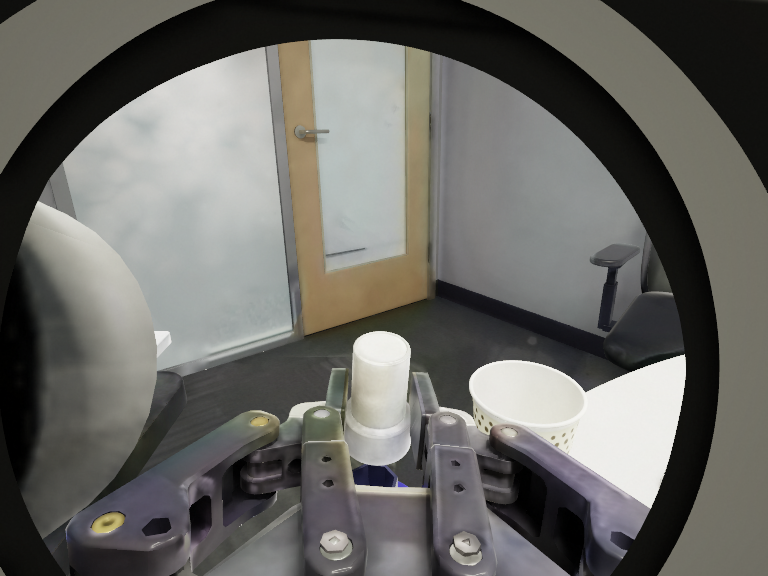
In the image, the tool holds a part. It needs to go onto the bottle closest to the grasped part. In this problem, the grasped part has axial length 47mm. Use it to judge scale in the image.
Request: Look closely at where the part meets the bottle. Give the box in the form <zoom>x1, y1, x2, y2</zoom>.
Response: <zoom>220, 276, 520, 576</zoom>
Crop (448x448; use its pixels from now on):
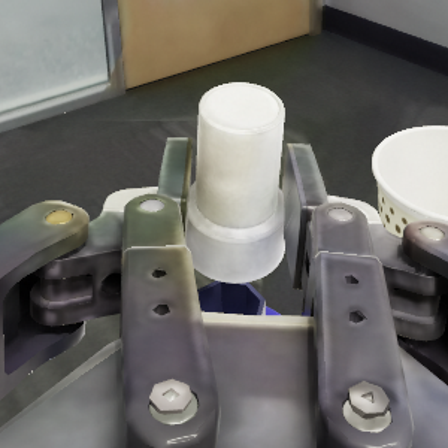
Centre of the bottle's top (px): [226, 305]
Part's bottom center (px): [233, 242]
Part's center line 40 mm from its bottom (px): [241, 127]
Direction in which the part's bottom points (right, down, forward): [-0.06, 0.88, 0.47]
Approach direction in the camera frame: [0.02, 0.94, 0.33]
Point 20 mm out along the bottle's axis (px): [224, 249]
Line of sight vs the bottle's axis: 47°
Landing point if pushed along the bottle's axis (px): [235, 310]
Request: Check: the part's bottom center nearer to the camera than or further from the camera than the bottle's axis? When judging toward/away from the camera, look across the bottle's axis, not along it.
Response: Nearer
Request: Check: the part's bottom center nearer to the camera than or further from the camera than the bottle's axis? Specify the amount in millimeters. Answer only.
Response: Nearer, 2.1 mm
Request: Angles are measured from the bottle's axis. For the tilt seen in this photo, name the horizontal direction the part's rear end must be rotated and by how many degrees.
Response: Left, 4°
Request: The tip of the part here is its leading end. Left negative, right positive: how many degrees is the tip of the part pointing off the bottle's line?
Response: -4°
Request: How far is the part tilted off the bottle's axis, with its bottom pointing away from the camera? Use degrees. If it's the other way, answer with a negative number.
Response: 9
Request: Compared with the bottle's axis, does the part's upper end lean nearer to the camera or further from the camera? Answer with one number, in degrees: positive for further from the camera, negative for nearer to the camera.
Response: -9
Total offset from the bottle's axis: 3.3 mm
